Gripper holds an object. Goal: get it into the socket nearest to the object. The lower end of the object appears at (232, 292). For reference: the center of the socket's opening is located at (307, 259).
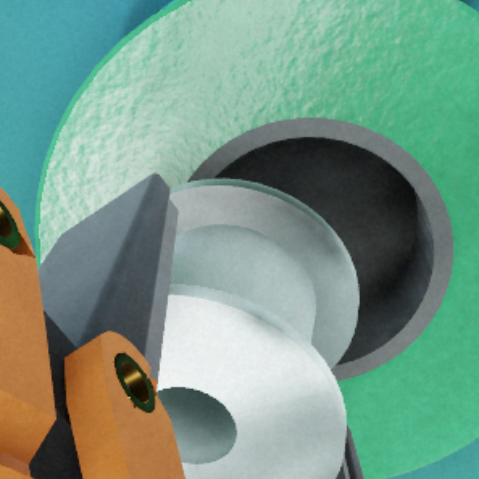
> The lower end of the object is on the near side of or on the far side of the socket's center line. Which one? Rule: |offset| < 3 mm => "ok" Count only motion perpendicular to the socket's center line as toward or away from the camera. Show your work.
Leading end at (232, 292), socket at (307, 259)
Gap along the axis ≈ 9.8 mm
Pushed straight in, it lands at (234, 273)
Its miss has a component of 17.8 px to the far side
Scale that way ≈ 4.46 px/mm
Offset = 17.8 / 4.46 = 4.0 mm
So: far side

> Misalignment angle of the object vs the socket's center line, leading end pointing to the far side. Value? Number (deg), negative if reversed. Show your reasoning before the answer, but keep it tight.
If it were straight, the object would be seen about 24° from end-on
It's seen about 34° from end-on
Its tail end leans 34 - 24 = 10° to the far side, so its leading end points to the near side
So: -10

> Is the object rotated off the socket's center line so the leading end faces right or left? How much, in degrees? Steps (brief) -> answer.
Leading end at (232, 292)
30 mm back along its center line: (200, 388)
If it were straight, that would be at (221, 366)
The difference has a component of 21.0 px left
At about 5.98 px/mm, that's 21.0 / 5.98 = 3.5 mm
Its tail end leans asin(3.5 / 30) = 7° that way, so its leading end points right
So: right, 7°
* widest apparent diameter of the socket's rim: 250 px
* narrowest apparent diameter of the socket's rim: 230 px
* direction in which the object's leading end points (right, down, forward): [0.20, -0.50, 0.84]
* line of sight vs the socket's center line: 22°
